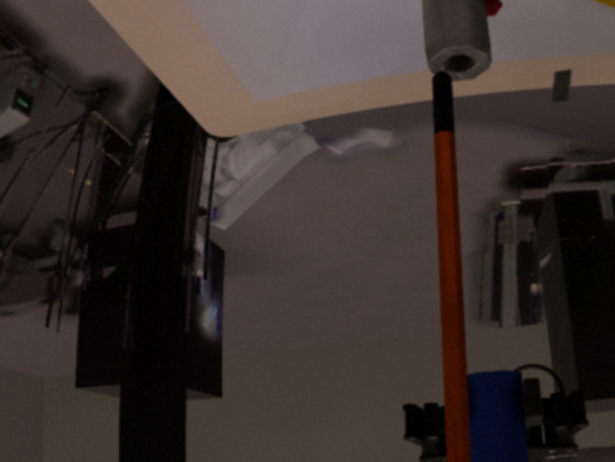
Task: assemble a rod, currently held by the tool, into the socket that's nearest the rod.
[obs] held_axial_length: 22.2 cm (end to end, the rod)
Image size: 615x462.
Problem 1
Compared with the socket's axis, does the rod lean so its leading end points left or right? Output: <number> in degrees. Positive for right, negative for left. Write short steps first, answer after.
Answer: Leading end at x=441, y=74
50 mm back along its center line: x=447, y=194
If it were straight, that would be at x=450, y=194
The difference has a component of 3.8 px left
At about 3.1 px/mm, that's 3.8 / 3.1 = 1.2 mm
Its tail end leans asin(1.2 / 50) = 1° that way, so its leading end points right
Answer: 1
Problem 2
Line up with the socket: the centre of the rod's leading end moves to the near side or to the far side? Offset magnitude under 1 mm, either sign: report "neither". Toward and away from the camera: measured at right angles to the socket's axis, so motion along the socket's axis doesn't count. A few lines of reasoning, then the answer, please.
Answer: Leading end at x=441, y=74, socket at x=459, y=64
Gap along the axis ≈ 7.0 mm
Pushed straight in, it lands at x=440, y=59
Its miss has a component of 6.6 px to the near side
Scale that way ≈ 1.65 px/mm
Offset = 6.6 / 1.65 = 4.0 mm
Answer: far side
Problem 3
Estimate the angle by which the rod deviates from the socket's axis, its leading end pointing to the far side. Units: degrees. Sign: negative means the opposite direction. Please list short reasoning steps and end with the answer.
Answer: If it were straight, the rod would be seen about 52° from end-on
It's seen about 51° from end-on
Its tail end leans 52 - 51 = 1° to the near side, so its leading end points to the far side
Answer: 1
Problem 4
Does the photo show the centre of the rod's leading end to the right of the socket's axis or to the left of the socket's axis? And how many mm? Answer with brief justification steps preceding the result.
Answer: Leading end at x=441, y=74, socket at x=459, y=64
Gap along the axis ≈ 7.0 mm
Pushed straight in, it lands at x=440, y=59
Its miss has a component of 18.7 px left
Scale that way ≈ 2.74 px/mm
Offset = 18.7 / 2.74 = 6.8 mm
Answer: 6.8 mm left
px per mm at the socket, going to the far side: 1.6
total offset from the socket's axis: 7.9 mm
